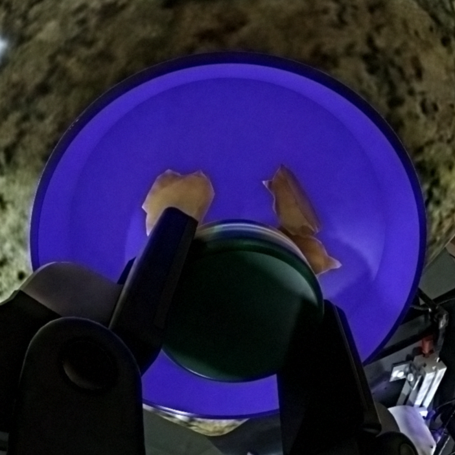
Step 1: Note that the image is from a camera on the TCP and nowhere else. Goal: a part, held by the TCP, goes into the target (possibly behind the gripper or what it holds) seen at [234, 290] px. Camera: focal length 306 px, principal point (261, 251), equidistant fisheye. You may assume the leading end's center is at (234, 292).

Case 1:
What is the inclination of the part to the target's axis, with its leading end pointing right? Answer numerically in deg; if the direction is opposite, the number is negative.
0
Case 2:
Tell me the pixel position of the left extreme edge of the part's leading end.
(159, 300)
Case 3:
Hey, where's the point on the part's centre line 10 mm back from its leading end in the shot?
(237, 315)
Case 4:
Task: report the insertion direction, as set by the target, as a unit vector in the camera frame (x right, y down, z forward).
[-0.14, -0.40, 0.90]
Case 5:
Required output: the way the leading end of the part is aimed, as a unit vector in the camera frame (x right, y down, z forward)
[-0.13, -0.40, 0.91]
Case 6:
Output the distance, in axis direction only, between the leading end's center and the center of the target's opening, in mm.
1.1 mm
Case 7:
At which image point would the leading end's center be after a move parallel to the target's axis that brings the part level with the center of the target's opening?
(234, 290)
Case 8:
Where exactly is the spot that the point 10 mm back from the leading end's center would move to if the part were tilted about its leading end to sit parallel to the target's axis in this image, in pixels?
(237, 315)
